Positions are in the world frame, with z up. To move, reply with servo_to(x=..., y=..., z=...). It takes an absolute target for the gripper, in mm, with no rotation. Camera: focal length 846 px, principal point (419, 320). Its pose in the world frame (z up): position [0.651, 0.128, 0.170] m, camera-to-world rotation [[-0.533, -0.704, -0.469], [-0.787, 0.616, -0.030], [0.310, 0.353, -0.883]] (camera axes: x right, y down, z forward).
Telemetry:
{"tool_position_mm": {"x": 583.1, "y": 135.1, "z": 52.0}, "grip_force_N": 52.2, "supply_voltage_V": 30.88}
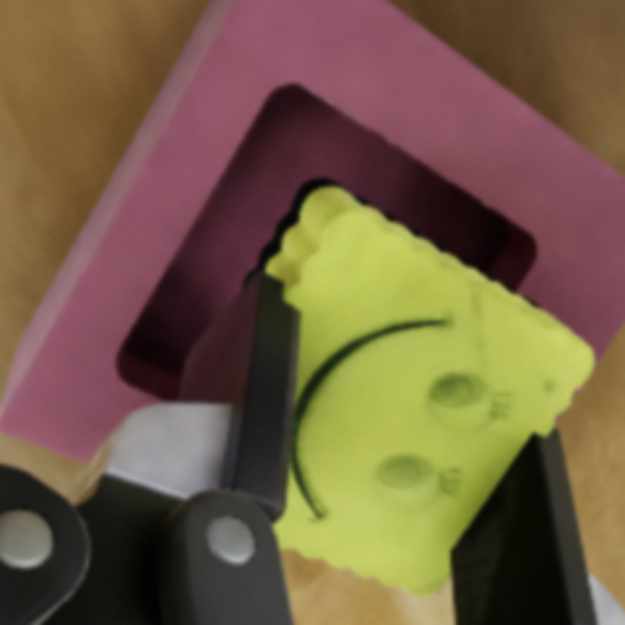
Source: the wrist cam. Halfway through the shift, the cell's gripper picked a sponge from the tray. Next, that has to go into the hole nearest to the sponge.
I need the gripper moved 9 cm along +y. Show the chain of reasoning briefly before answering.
Now at {"x": 583.1, "y": 135.1, "z": 52.0}
Move by {"x": 0.0, "y": 90.0, "z": 0.0}
x: 583.1 + 0.0 = 583.1
y: 135.1 + 90.0 = 225.1
z: 52.0 + 0.0 = 52.0
So: servo_to(x=583.1, y=225.1, z=52.0)

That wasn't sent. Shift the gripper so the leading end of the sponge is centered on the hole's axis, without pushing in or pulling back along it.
servo_to(x=592.4, y=131.2, z=52.0)
